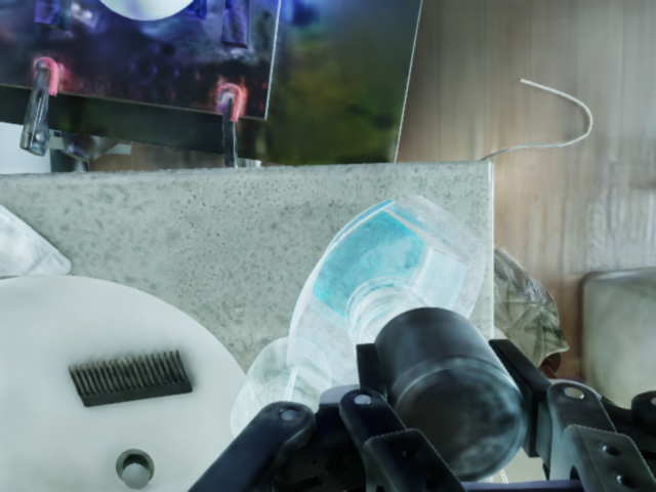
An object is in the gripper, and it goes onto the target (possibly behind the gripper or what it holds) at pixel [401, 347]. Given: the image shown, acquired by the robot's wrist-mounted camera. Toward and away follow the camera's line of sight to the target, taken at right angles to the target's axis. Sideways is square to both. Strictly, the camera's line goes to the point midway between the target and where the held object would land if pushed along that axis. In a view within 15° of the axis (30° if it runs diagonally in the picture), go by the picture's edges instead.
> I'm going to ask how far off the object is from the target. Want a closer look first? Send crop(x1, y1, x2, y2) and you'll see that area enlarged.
crop(290, 222, 560, 492)
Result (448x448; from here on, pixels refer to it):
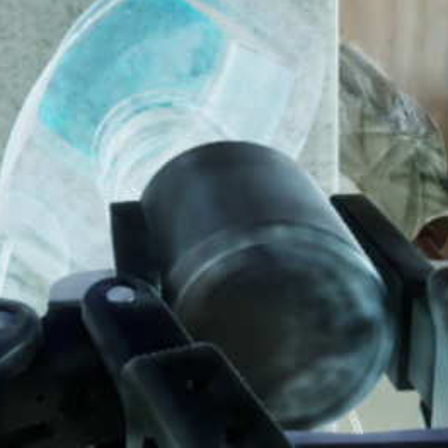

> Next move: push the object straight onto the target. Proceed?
Not yet. Tilt the object's back end 5° towards the camera, pivoting on its leading end. Shift the object 7.0 mm left and 6.3 mm towards the camera. Then slide it straight on.
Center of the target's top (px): [185, 207]
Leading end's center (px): [229, 228]
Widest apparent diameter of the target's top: 151 px
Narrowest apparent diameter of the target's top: 144 px
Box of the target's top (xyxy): [110, 134, 260, 279]
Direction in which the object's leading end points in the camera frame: [0.03, -0.19, 0.98]
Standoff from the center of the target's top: 6.4 mm
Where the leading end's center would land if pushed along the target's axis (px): [224, 219]
